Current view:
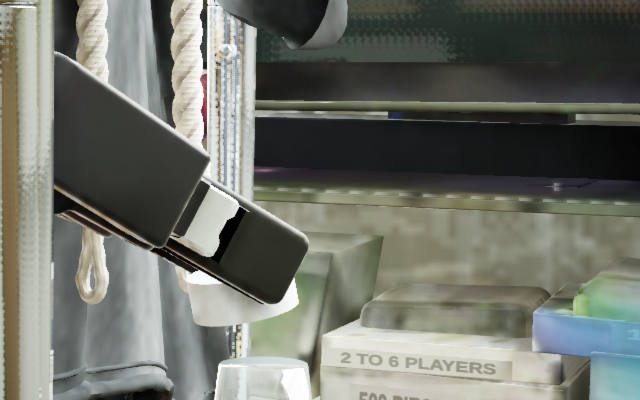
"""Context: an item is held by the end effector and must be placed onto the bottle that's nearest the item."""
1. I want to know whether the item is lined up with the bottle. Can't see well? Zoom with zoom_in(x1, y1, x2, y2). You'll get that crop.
zoom_in(150, 180, 370, 400)
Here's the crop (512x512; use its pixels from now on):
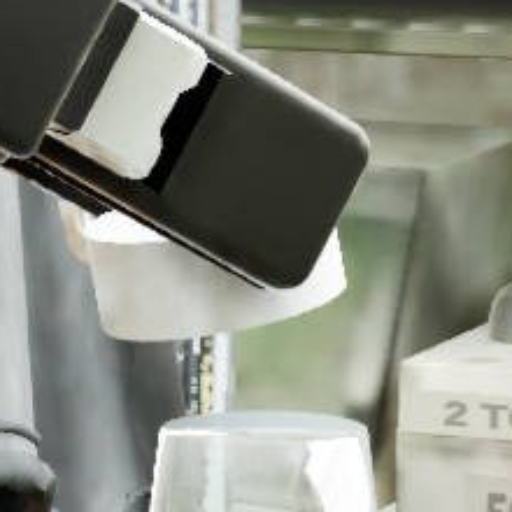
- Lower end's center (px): (224, 305)
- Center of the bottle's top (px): (263, 428)
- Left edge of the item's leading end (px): (102, 327)
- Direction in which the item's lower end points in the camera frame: [0.17, 0.97, 0.17]
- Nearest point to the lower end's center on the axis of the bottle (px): (264, 302)
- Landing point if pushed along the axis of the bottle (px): (223, 431)
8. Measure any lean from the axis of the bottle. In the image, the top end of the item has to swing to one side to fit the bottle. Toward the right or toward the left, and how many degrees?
Toward the right, 11°
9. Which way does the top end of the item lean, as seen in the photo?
Left
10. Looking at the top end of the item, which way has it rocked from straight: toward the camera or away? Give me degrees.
Toward the camera, 4°
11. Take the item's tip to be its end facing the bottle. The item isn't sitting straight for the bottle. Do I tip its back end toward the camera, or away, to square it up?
Away
